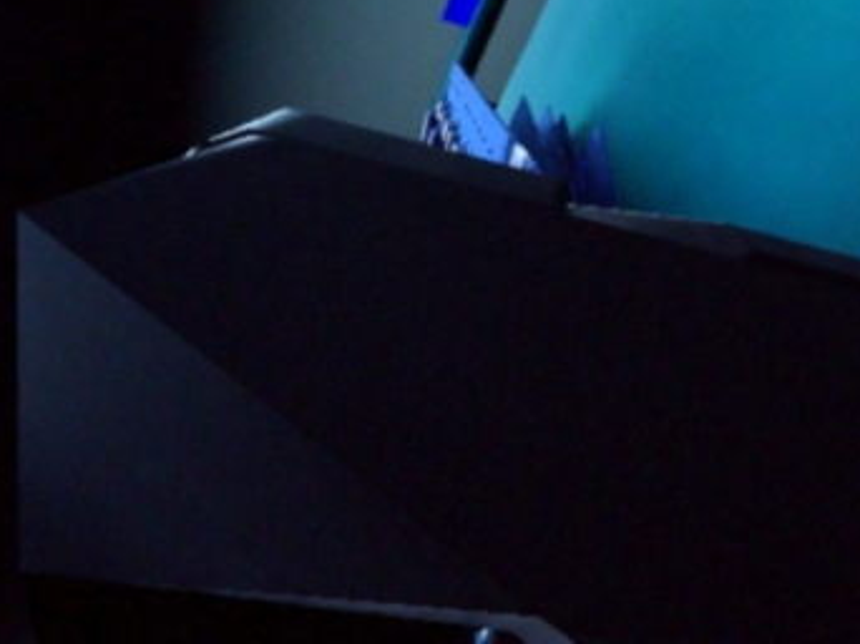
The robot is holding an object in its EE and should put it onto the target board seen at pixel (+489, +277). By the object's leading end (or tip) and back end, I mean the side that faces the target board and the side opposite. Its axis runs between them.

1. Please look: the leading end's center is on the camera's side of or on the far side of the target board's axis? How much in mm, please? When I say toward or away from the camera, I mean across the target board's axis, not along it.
Can't tell exactly from this view: probably between 14 mm to the camera's side and 4 mm to the far side. A closer look or another angle would help.
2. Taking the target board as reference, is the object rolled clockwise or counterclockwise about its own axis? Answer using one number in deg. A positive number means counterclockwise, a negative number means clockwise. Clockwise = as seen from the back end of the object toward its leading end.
5
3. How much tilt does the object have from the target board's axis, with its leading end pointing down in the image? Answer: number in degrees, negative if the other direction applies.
-10
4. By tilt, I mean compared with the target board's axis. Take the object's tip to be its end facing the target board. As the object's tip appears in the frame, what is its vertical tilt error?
Tip tilted up
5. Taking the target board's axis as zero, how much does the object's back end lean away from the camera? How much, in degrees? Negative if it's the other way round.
-1
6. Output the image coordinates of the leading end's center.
(451, 233)
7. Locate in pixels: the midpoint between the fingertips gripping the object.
(538, 235)
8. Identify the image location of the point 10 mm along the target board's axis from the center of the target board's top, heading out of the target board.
(464, 268)
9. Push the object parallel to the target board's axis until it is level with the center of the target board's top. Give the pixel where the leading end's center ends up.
(501, 251)
